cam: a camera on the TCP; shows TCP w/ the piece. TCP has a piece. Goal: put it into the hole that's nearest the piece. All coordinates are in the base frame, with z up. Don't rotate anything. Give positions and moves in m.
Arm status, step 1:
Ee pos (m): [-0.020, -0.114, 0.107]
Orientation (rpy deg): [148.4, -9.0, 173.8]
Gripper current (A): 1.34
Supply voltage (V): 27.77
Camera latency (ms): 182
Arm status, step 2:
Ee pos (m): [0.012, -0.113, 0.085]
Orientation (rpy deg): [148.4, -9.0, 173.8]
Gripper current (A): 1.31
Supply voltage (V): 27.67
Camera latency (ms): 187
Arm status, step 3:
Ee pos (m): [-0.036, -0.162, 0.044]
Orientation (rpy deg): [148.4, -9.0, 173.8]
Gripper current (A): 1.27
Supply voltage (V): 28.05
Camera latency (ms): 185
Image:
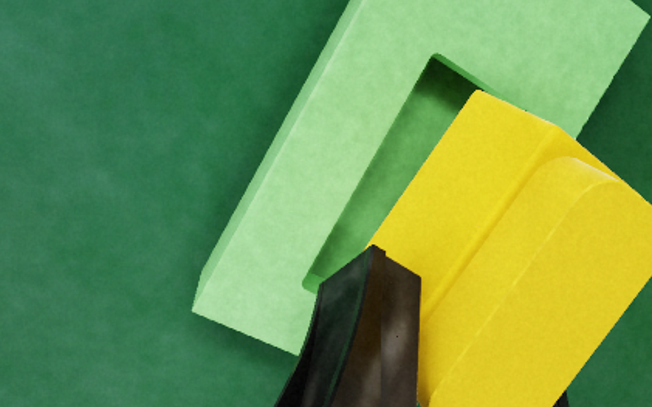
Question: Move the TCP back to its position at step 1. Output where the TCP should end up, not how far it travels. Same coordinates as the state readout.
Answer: [-0.020, -0.114, 0.107]
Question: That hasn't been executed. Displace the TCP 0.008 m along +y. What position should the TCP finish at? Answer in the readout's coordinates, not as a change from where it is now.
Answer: [-0.036, -0.154, 0.044]
